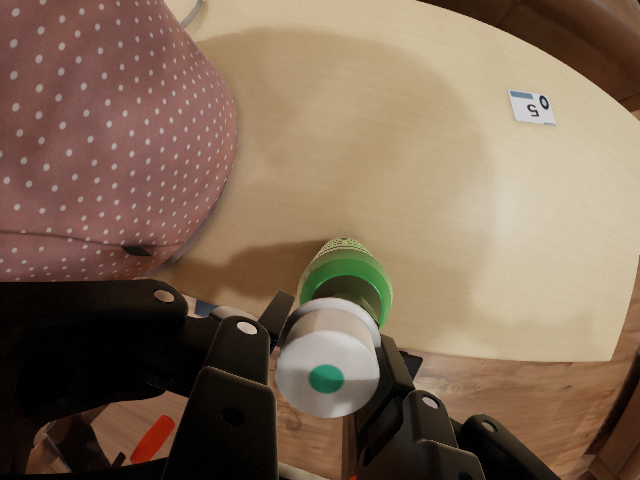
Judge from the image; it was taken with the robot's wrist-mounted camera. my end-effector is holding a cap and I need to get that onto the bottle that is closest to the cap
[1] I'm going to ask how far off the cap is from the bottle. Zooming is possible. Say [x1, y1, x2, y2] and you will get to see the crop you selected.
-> [250, 220, 440, 410]
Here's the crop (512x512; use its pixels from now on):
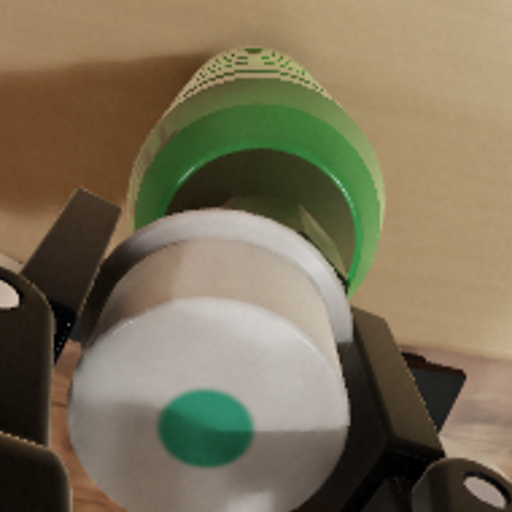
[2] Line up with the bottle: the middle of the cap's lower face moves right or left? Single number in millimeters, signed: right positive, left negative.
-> 6.4
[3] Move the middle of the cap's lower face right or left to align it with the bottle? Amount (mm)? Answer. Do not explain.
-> 6.4 mm right
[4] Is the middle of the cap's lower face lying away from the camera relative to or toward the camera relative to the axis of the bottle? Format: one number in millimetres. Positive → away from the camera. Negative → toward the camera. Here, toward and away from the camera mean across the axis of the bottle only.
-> -4.1
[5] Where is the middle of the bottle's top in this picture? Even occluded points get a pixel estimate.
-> [261, 309]
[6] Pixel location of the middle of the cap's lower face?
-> [215, 336]
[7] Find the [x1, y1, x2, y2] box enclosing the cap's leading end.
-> [82, 207, 350, 447]
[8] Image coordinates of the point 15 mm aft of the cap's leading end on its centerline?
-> [209, 391]
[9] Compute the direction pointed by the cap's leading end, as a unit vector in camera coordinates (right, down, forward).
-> [0.08, -0.06, 0.99]
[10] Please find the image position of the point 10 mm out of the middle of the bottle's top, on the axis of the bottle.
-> [262, 336]
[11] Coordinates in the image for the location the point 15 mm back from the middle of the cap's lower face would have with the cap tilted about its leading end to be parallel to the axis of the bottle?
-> [209, 390]
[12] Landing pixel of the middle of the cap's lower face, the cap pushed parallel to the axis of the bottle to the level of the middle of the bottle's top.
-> [221, 284]
